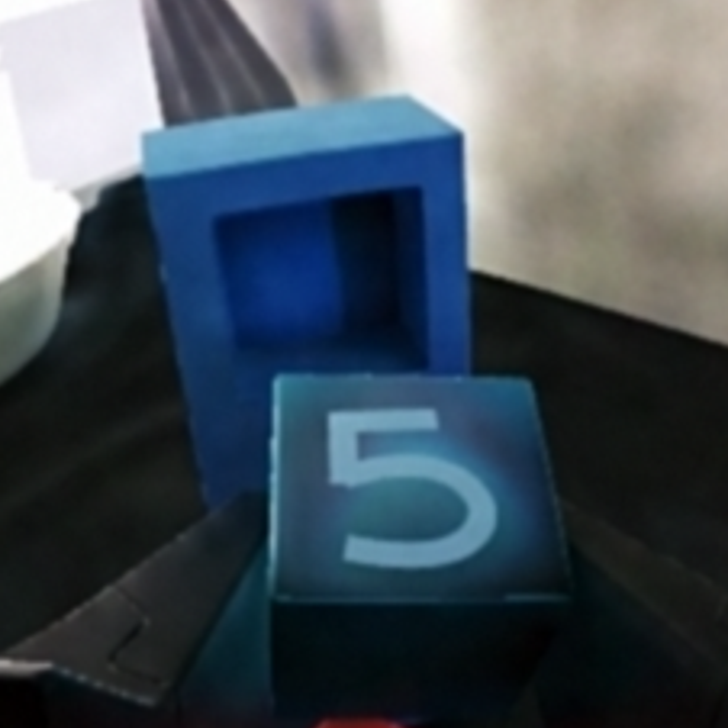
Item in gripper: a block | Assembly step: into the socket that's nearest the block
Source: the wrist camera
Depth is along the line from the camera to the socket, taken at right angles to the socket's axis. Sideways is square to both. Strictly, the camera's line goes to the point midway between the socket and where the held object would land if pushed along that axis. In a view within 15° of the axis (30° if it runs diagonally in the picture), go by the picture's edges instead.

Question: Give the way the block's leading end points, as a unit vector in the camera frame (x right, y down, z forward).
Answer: [0.03, -0.77, 0.63]
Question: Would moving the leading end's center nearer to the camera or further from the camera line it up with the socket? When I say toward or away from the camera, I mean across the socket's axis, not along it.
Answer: nearer
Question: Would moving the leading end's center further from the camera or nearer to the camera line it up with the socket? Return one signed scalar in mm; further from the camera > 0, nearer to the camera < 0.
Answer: -6.6
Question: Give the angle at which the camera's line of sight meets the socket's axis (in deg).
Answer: 26°
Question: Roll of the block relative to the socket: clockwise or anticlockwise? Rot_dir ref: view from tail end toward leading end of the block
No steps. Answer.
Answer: clockwise
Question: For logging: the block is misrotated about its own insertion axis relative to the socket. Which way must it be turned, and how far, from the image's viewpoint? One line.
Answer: counterclockwise 5 degrees
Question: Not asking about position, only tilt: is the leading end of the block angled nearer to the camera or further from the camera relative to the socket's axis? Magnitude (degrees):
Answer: nearer, 12°
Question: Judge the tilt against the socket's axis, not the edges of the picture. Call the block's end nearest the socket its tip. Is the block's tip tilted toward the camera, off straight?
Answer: Yes.
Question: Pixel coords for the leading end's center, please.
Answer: (393, 455)
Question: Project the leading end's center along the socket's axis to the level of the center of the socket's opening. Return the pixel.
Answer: (335, 333)
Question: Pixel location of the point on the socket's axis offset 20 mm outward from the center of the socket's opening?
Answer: (357, 353)
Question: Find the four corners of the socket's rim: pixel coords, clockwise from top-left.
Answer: (210, 215), (422, 184), (429, 368), (239, 401)
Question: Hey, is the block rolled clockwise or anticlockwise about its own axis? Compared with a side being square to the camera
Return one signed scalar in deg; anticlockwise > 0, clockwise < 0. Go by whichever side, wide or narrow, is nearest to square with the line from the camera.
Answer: -9
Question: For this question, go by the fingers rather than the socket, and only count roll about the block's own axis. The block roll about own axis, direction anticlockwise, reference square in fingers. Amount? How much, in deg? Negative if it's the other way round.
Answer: -1
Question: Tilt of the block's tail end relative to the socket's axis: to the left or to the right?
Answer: left
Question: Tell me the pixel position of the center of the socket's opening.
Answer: (327, 296)
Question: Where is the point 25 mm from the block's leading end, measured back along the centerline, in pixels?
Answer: (405, 630)
